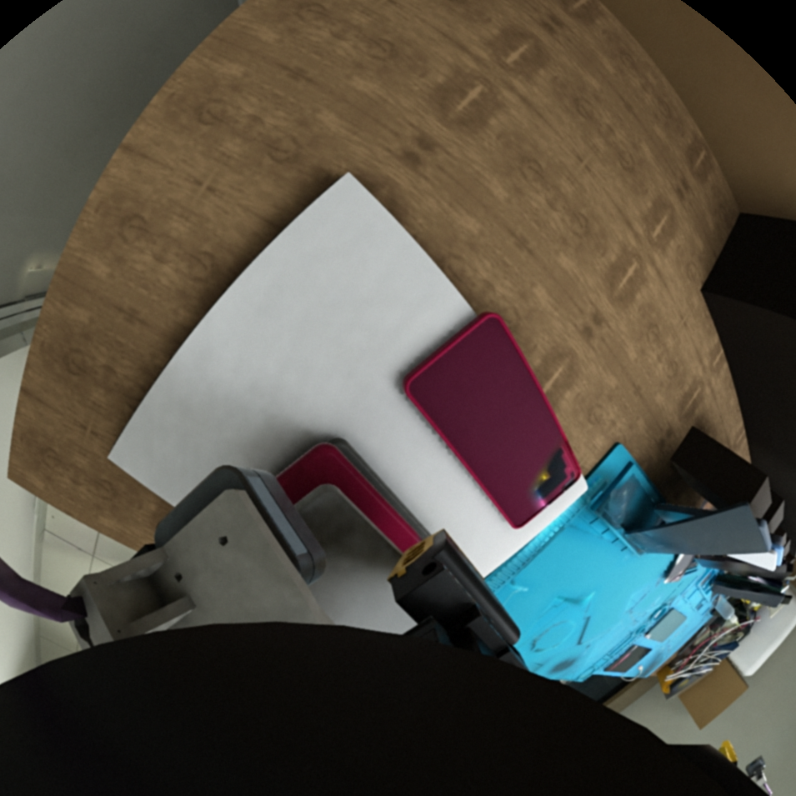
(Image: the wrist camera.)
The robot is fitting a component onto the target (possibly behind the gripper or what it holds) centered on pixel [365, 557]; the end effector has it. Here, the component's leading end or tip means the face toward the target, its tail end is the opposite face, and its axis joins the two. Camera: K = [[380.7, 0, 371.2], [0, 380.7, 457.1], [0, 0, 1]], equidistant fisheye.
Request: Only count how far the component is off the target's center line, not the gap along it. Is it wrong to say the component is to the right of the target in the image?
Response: Yes
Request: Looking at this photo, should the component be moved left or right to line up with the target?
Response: It should be moved right.
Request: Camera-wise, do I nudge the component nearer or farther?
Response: farther
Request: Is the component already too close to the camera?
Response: Yes
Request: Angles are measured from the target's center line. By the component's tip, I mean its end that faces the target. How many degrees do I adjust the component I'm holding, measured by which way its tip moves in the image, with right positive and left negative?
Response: 5.1°
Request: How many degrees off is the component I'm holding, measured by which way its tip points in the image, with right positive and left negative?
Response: -5.1°
